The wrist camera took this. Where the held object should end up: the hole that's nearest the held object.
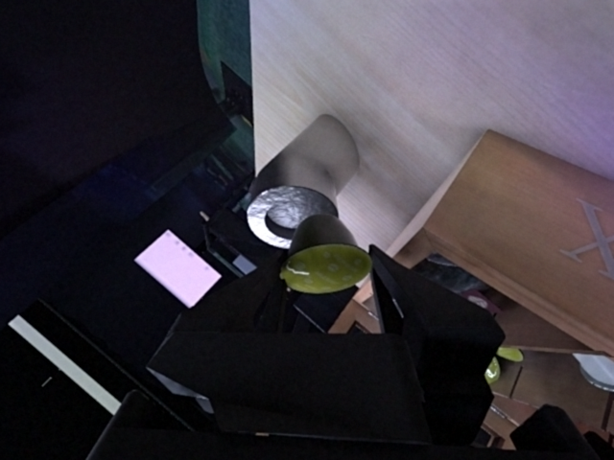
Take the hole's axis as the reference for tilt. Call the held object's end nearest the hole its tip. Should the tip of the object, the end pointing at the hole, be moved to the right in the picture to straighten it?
Yes
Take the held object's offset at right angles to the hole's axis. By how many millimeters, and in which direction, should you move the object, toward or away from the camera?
14.3 mm away from the camera
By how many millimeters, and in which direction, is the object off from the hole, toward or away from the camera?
14.3 mm toward the camera
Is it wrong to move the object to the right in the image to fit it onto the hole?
Yes
